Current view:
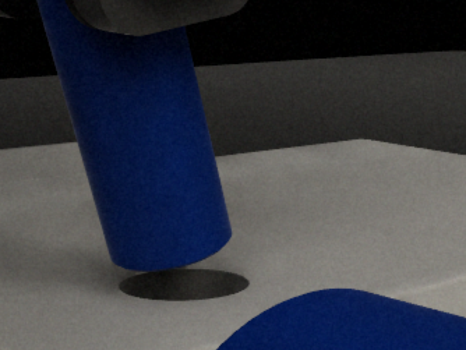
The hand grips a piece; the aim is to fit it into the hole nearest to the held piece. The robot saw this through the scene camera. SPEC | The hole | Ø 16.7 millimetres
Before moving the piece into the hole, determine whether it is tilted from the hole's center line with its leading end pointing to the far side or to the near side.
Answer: Far side
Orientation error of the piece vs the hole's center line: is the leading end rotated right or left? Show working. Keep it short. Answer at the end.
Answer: Leading end at (172, 246)
20 mm back along its center line: (135, 103)
If it were straight, that would be at (167, 95)
The difference has a component of 31.3 px left
At about 8.2 px/mm, that's 31.3 / 8.2 = 3.8 mm
Its top leans asin(3.8 / 20) = 11° that way, so its leading end points right
Final answer: Right
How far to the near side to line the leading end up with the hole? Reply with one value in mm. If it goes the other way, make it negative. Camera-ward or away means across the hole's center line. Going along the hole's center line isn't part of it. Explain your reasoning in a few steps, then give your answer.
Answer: Leading end at (172, 246), hole at (184, 283)
Gap along the axis ≈ 5.3 mm
Pushed straight in, it lands at (173, 284)
Its miss has a component of 1.2 px to the near side
Scale that way ≈ 1.9 px/mm
Offset = 1.2 / 1.9 = 0.6 mm
Final answer: -0.6
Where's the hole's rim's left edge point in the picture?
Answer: (119, 285)
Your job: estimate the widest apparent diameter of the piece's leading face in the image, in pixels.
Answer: 124
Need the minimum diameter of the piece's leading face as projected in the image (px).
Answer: 45
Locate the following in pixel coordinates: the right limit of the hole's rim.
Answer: (248, 281)
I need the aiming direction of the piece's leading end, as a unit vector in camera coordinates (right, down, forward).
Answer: [0.10, 0.88, 0.46]
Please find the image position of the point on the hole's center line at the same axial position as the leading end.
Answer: (183, 245)
